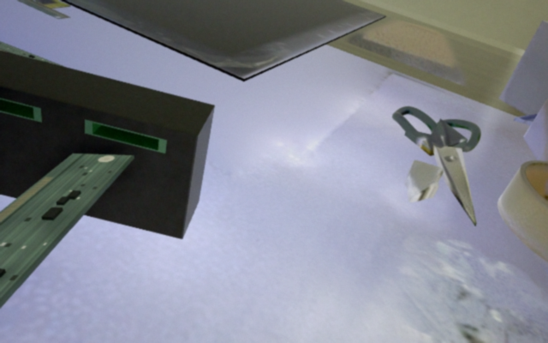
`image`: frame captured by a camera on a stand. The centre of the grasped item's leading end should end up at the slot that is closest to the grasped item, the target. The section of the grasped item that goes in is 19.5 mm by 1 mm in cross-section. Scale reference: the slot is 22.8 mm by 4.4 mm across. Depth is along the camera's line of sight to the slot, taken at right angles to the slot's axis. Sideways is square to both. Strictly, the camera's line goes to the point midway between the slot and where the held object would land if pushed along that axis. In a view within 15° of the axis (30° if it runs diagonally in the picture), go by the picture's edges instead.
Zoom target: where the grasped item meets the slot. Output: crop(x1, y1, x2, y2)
crop(0, 20, 300, 320)
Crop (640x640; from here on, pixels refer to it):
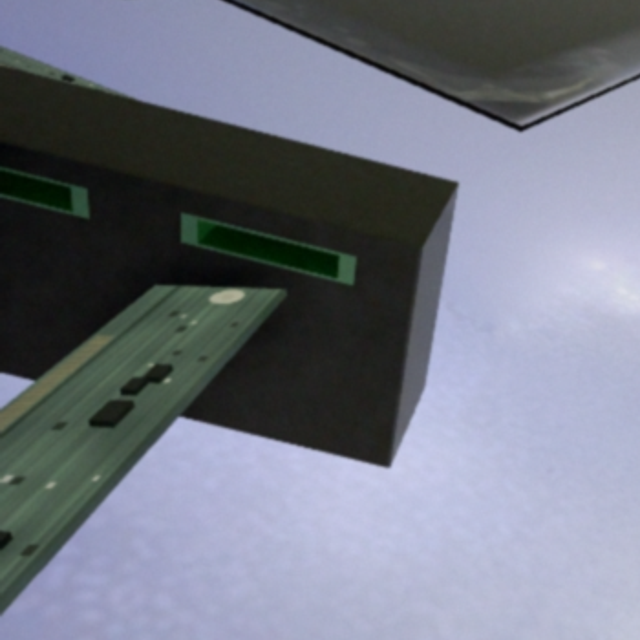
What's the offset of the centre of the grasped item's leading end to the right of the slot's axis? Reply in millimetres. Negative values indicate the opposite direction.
-1.2
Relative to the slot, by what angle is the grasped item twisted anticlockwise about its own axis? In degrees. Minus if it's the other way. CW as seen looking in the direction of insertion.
13
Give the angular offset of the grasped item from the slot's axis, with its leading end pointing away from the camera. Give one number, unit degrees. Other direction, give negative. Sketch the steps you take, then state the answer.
Leading end at [221, 290]
50 mm back along its center line: [8, 488]
If it were straight, that would be at [4, 535]
The difference has a component of 38.3 px nearer to the camera
At about 6.36 px/mm, that's 38.3 / 6.36 = 6.0 mm
Its back end leans asin(6.0 / 50) = 7° that way, so its leading end points further from the camera
Answer: 7
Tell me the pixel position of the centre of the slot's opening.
[268, 249]
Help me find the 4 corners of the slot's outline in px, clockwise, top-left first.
[197, 219], [339, 255], [337, 278], [197, 243]
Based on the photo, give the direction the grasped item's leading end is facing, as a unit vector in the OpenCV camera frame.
[0.06, -0.42, 0.90]
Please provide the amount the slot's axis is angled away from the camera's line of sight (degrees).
37
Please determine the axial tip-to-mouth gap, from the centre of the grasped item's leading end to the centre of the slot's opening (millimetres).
13.2
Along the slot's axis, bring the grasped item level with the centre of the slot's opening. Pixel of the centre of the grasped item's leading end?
[257, 248]
